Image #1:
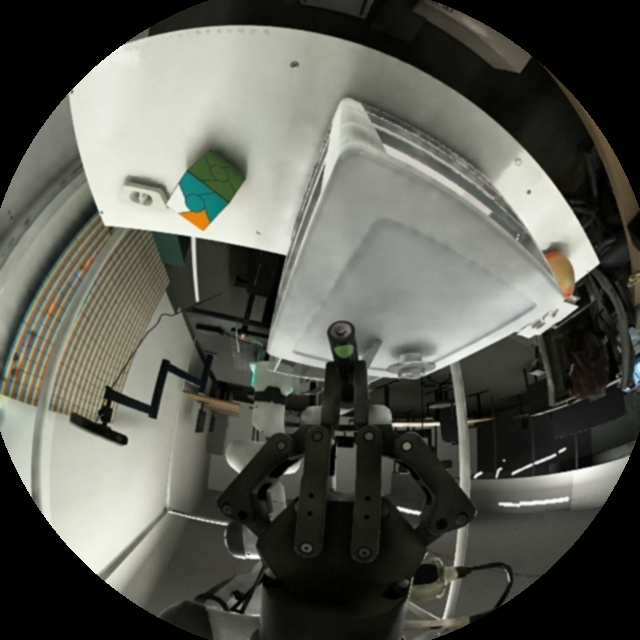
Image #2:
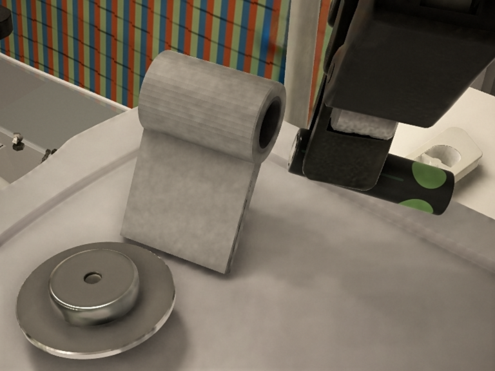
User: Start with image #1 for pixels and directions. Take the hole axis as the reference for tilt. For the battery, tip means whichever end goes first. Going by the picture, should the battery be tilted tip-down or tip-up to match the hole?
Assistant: tip-up
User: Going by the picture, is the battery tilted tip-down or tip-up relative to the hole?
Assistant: tip-down
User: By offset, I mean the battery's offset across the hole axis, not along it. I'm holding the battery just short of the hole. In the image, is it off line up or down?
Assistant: up
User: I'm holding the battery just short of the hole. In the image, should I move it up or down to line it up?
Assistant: down
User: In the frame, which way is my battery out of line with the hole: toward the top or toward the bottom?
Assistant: top
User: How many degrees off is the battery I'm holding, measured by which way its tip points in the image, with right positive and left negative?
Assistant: 17°
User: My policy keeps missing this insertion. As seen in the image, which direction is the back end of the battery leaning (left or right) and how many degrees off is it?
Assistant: Left, 17 degrees
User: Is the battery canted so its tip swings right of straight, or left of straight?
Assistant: Right
